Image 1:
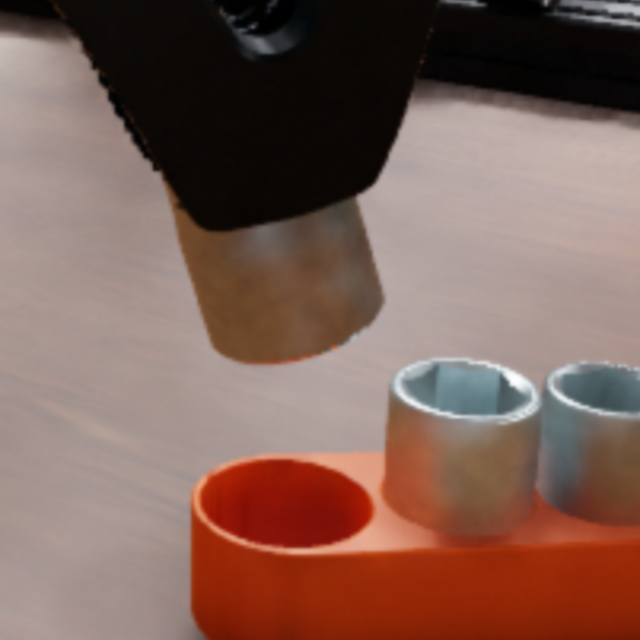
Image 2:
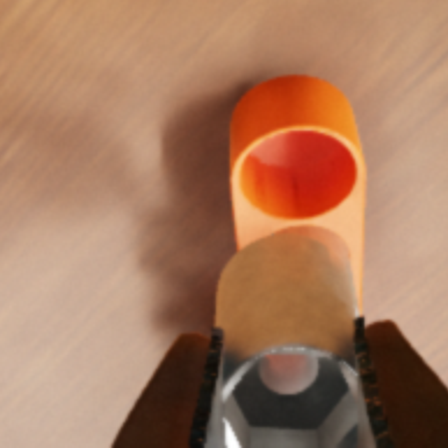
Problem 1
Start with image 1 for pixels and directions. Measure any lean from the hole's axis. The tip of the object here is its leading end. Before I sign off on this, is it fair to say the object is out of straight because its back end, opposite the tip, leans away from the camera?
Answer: No
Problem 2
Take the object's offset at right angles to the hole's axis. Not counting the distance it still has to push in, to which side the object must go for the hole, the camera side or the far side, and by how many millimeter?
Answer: To the far side, 3.1 mm.
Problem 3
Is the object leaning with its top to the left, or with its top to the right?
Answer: Top to the left
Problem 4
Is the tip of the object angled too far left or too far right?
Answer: Too far right
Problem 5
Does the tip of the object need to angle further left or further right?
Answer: Further left
